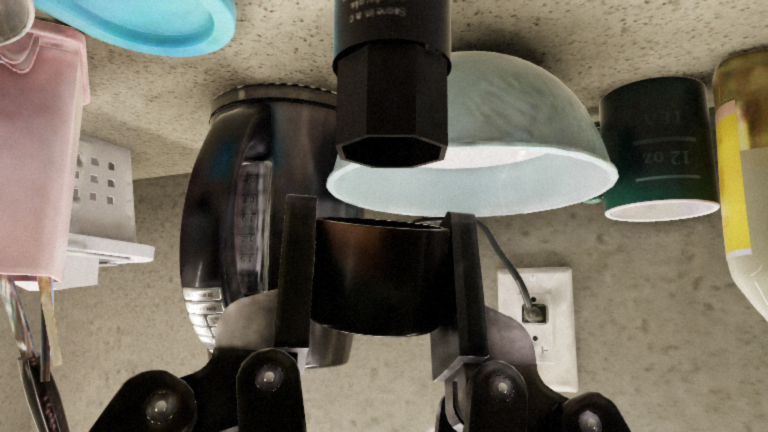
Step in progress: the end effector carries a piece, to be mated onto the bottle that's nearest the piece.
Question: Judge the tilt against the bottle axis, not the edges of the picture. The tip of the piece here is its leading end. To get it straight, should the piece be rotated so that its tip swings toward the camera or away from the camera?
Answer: Away from the camera

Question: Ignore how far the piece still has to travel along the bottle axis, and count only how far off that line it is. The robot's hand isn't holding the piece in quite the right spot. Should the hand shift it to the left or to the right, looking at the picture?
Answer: It should shift it to the right.

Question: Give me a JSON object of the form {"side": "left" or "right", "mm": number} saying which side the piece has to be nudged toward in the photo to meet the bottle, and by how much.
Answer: {"side": "right", "mm": 2}

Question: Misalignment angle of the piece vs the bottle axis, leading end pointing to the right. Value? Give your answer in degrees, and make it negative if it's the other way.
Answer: +5

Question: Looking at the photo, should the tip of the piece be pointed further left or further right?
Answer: It should be pointed further left.

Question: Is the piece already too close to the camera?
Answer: No

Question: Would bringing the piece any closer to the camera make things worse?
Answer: No

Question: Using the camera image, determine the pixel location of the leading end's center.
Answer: (382, 221)

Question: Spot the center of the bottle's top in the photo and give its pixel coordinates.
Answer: (391, 153)

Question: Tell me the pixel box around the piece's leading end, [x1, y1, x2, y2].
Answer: [314, 214, 450, 230]

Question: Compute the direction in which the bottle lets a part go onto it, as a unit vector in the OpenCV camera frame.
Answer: [0.01, -0.98, 0.19]

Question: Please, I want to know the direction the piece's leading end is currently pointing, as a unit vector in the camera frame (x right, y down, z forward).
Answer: [0.10, -0.99, -0.05]

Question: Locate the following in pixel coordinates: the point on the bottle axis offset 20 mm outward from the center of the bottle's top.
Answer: (390, 234)

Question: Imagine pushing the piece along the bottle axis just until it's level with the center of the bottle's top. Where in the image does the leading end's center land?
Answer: (383, 159)
